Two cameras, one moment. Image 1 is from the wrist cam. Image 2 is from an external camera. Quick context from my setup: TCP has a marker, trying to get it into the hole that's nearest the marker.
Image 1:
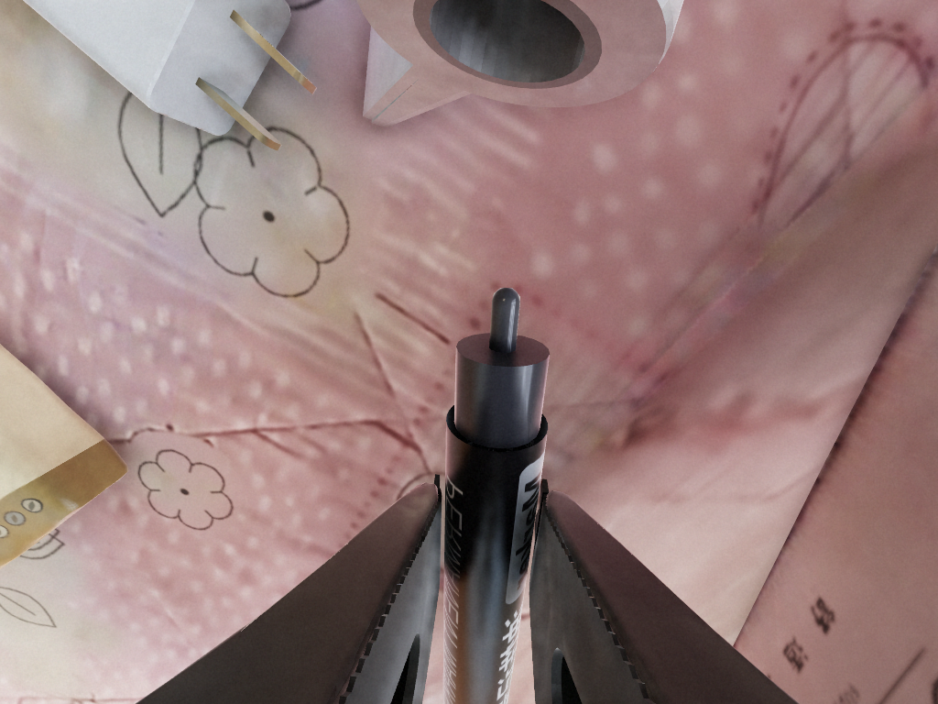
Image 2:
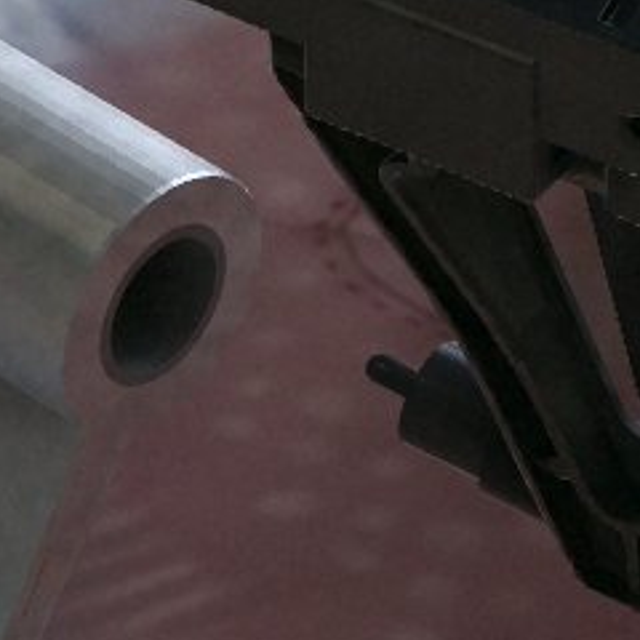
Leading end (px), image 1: (507, 287)
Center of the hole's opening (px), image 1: (506, 44)
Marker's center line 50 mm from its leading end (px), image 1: (484, 577)
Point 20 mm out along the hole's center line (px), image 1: (467, 243)
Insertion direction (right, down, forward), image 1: [0.20, -0.93, -0.31]
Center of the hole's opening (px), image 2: (163, 305)
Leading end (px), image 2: (367, 362)
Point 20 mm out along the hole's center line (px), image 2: (302, 390)
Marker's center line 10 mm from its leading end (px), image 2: (448, 402)
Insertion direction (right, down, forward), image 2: [-0.76, -0.44, 0.49]
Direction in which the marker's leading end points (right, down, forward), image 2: [-0.85, -0.41, 0.34]
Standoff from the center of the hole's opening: 23.8 mm
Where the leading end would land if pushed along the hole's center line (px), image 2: (200, 262)
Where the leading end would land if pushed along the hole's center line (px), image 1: (565, 42)
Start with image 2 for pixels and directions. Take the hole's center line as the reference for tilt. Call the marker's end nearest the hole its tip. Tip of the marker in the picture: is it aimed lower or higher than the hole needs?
lower
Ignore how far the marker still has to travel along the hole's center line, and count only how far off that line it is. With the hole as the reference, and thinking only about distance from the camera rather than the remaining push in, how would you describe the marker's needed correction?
Closer to the camera
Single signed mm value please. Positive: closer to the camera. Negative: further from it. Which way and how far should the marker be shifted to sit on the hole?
1.8
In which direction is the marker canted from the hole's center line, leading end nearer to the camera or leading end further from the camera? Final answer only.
Nearer
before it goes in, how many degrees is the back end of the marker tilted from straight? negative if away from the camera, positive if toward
-9°
